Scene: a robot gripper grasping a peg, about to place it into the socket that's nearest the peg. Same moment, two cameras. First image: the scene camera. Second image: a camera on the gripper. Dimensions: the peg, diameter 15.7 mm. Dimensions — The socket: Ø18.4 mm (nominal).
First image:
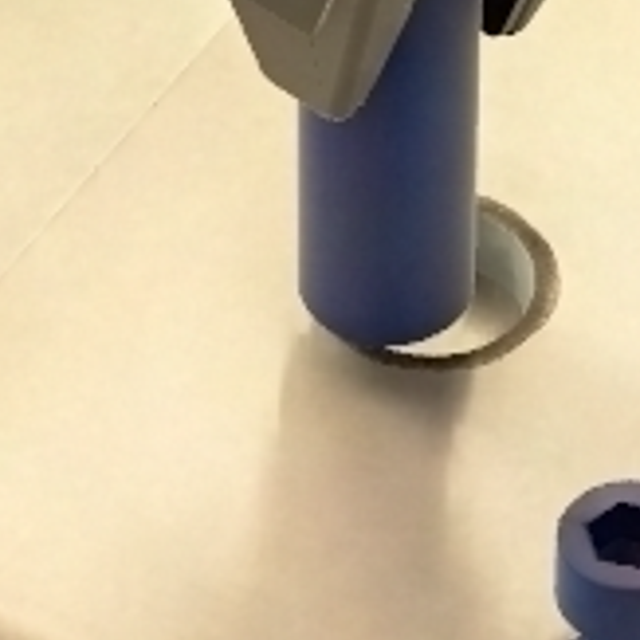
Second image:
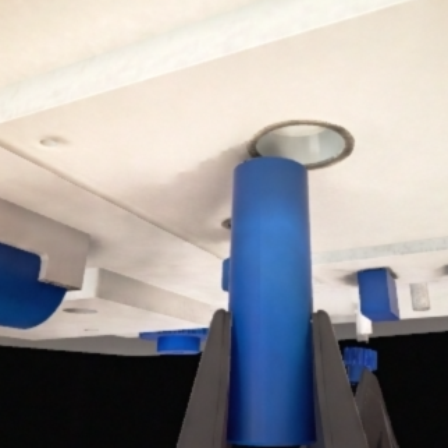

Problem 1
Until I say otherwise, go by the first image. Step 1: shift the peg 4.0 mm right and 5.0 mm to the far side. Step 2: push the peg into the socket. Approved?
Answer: Yes. It's already straight, so go ahead.
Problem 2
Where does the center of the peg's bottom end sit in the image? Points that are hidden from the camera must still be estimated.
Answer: [386, 284]
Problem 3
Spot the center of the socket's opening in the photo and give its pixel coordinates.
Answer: [431, 279]
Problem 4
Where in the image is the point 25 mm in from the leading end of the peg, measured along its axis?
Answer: [387, 90]
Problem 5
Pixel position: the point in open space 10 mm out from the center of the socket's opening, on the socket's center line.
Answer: [432, 202]
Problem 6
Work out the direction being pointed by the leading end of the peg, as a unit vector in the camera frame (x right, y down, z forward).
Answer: [-0.07, 0.61, 0.79]
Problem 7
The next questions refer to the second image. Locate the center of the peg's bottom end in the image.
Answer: [270, 172]
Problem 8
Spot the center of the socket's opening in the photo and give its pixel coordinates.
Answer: [300, 147]
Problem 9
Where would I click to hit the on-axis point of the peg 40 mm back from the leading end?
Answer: [270, 381]
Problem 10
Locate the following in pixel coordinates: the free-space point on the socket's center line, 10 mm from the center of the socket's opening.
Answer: [301, 191]
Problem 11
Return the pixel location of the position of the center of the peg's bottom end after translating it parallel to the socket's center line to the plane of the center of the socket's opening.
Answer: [270, 151]
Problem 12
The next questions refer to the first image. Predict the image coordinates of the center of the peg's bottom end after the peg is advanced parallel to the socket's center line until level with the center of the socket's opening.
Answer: [385, 320]
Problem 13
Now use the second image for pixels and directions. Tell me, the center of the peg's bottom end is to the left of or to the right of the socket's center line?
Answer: Left
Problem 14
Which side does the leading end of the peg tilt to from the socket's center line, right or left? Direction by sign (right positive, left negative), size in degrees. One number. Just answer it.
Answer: 0
